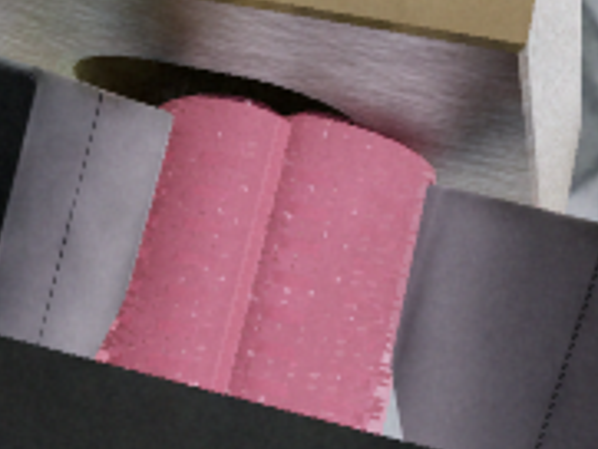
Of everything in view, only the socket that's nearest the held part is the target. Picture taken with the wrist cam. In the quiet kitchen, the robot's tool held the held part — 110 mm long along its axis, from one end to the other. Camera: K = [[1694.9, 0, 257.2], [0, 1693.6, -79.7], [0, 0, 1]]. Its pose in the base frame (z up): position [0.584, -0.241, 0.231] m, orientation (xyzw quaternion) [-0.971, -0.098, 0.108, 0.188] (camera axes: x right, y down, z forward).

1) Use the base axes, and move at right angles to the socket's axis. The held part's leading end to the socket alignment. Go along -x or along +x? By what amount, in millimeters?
7.4 mm -x
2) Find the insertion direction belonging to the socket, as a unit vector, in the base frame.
[0.00, 1.00, 0.00]
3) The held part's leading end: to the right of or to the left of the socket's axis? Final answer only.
Right
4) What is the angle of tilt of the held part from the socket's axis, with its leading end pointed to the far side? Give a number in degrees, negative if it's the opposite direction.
1
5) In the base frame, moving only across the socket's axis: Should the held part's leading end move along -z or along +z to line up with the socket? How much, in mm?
3.6 mm +z
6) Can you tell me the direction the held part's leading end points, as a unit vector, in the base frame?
[0.00, 1.00, -0.02]
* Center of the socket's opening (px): (220, 108)
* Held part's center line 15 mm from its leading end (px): (261, 288)
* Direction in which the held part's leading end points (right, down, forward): [0.24, -0.90, 0.36]
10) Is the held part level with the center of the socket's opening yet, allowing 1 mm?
Yes
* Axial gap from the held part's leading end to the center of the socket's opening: 0.5 mm
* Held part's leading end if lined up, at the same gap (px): (219, 113)
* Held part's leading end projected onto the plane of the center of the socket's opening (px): (300, 132)
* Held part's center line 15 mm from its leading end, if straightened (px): (263, 289)
